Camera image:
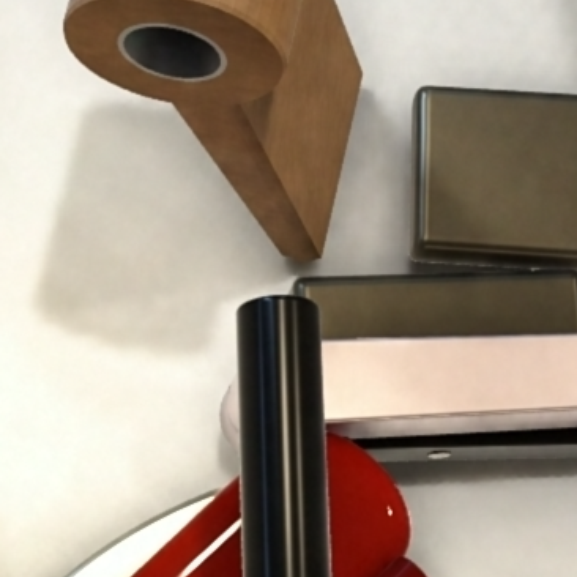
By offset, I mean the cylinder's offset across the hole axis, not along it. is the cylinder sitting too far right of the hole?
yes

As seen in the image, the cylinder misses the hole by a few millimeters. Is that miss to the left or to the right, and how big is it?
To the right, 16.8 mm

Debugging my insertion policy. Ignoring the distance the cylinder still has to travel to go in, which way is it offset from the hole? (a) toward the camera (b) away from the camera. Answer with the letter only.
b

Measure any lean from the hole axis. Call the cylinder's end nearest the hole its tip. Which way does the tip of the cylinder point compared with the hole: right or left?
Left
